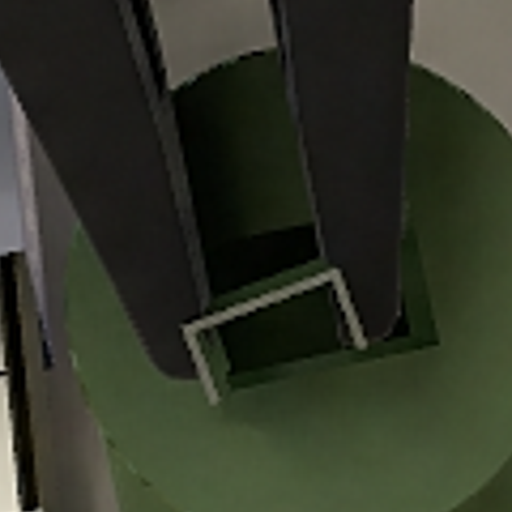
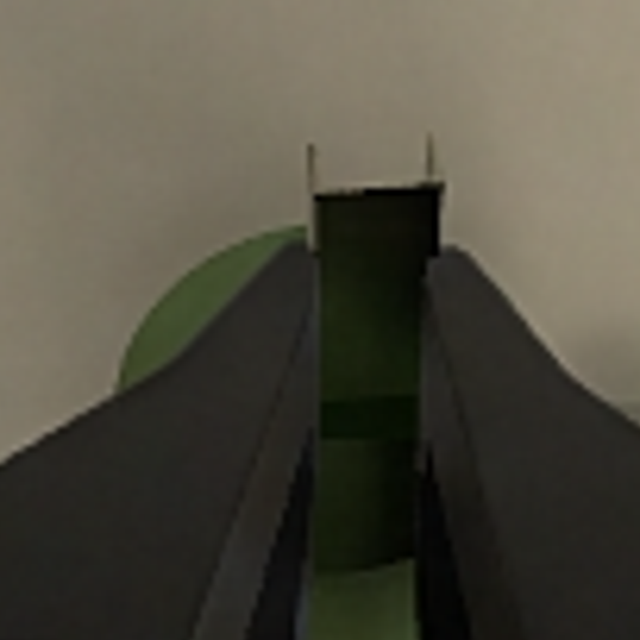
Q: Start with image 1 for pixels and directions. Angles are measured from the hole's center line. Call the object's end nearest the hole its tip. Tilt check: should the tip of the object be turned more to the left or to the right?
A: left

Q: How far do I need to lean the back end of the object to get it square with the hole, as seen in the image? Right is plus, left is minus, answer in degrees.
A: 3.5°

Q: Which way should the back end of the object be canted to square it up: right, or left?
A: It should be canted right.

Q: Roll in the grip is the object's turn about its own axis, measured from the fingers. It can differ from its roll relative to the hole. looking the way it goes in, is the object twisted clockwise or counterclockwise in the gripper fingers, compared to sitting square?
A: counterclockwise

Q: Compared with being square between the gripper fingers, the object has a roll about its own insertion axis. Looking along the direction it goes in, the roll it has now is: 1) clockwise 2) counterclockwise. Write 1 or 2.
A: 2

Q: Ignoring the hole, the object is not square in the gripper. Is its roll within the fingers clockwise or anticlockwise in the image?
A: Anticlockwise

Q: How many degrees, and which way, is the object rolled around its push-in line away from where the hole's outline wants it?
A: 8.6° counterclockwise.

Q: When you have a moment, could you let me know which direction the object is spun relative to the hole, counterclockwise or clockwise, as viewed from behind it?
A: Counterclockwise

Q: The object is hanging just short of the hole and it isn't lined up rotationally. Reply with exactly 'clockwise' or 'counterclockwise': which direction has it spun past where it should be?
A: counterclockwise

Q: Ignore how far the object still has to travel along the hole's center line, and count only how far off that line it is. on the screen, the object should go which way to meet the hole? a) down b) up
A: b

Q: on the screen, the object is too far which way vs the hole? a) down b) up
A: a

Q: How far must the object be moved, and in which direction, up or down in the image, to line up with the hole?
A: 1 mm up

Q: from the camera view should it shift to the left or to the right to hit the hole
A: to the right

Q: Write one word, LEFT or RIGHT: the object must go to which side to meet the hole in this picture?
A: RIGHT
